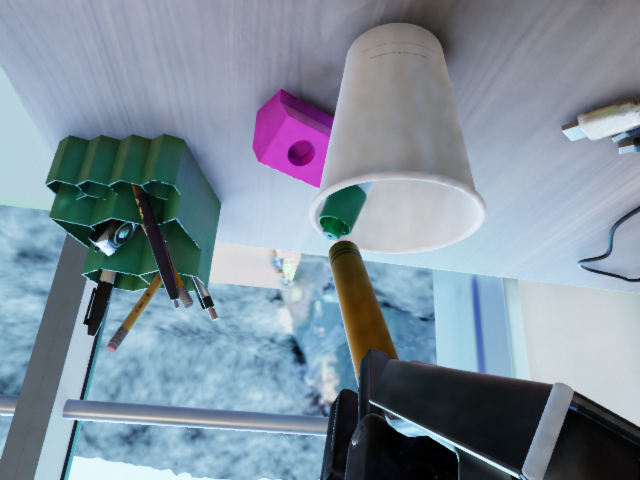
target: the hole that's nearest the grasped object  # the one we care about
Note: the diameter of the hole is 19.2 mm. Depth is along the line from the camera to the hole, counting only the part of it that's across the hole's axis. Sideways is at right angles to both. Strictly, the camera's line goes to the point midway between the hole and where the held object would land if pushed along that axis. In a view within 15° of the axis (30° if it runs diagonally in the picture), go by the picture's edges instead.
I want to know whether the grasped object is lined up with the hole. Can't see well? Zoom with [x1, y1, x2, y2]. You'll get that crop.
[220, 50, 510, 340]
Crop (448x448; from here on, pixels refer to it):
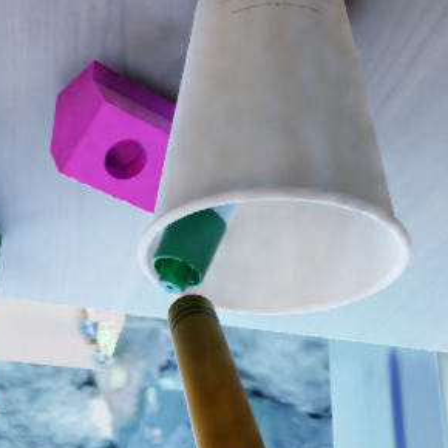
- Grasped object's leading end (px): [191, 314]
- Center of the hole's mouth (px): [126, 159]
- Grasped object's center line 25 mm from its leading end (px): [202, 353]
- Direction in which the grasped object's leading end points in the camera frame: [-0.09, -0.44, 0.90]
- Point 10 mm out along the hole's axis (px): [132, 171]
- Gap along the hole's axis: 101.8 mm
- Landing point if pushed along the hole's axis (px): [111, 166]
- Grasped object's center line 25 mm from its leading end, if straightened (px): [219, 366]
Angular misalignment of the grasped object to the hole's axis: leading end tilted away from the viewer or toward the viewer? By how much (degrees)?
Away, 17 degrees
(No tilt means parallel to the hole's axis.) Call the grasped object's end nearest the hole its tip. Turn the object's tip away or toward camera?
toward
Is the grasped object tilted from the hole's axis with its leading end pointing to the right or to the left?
Right
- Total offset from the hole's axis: 7.0 mm
